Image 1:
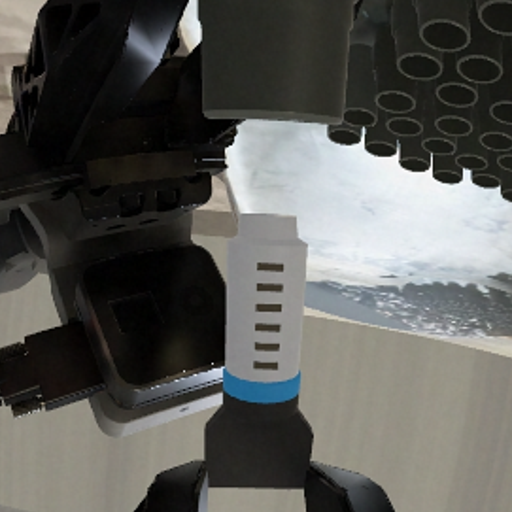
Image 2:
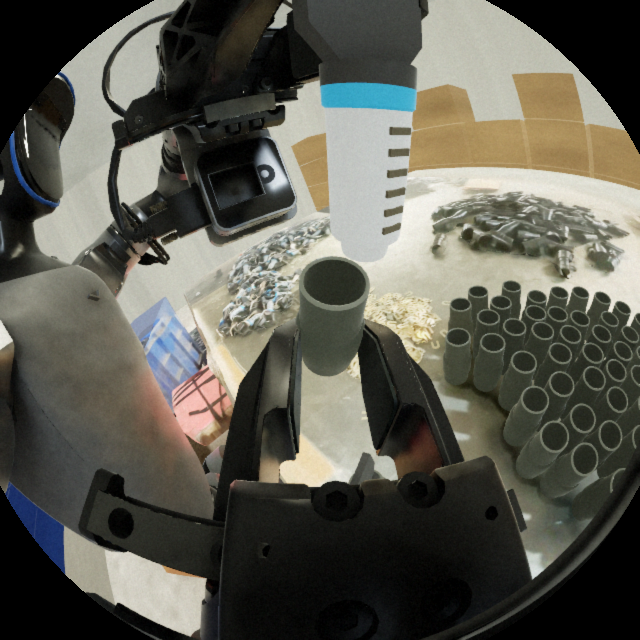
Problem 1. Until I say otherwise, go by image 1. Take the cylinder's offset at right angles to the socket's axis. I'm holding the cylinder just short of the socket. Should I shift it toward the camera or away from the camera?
I should shift it toward the camera.
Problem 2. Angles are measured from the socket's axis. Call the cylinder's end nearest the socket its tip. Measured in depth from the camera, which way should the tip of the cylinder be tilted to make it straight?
Toward the camera
